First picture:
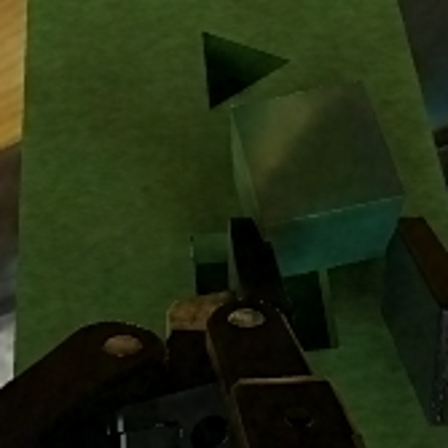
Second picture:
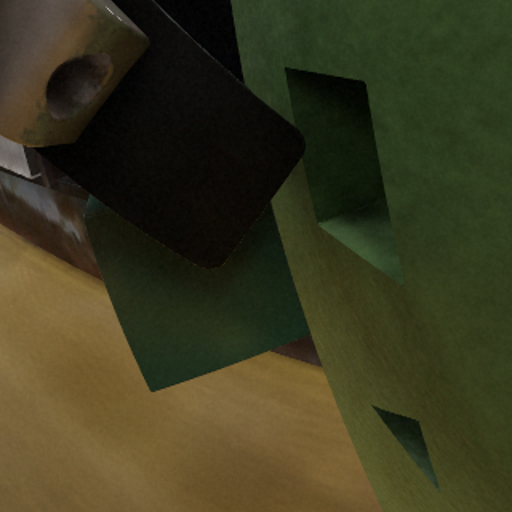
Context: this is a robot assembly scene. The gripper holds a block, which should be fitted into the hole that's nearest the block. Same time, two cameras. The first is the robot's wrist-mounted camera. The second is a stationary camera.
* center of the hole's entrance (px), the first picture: (261, 289)
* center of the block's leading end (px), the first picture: (307, 212)
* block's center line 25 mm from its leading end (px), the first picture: (315, 149)
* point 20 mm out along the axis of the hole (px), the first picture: (262, 247)
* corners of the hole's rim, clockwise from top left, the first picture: (190, 235), (318, 223), (339, 348), (200, 361)
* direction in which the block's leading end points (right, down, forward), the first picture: [0.05, 0.51, 0.86]
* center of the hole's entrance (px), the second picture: (335, 168)
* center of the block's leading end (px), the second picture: (262, 237)
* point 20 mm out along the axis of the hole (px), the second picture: (203, 210)
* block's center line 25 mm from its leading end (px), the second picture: (114, 282)
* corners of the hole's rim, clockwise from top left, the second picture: (284, 66), (365, 81), (404, 287), (317, 224)
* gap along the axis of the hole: 11 mm
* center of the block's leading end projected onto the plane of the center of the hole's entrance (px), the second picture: (322, 216)
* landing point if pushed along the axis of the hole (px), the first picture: (304, 236)
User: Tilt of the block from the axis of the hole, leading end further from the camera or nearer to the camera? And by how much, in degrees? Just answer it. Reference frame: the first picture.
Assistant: further, 1°
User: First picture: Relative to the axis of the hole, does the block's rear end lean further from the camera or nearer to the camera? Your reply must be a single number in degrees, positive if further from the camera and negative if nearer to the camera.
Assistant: -1
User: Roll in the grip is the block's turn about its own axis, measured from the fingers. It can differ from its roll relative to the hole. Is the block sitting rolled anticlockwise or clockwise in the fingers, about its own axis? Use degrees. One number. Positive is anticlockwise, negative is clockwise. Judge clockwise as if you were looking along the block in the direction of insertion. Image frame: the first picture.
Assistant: 11
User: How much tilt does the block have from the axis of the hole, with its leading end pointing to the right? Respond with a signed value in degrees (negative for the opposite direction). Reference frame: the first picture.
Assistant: -1
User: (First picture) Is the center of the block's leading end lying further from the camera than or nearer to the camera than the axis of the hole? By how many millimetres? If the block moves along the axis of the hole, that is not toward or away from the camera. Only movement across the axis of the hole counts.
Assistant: further, 13 mm
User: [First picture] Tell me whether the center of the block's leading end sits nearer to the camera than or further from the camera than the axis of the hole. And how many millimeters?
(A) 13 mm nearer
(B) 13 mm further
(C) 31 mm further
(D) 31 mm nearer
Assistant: B
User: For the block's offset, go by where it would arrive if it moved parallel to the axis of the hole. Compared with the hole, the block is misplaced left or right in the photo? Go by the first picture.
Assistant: Right
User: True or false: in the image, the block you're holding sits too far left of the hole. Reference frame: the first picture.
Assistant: False
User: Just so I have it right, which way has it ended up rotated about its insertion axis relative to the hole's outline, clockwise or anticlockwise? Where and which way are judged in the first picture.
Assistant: Anticlockwise
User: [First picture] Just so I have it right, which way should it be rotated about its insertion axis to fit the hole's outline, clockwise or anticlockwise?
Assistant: Clockwise
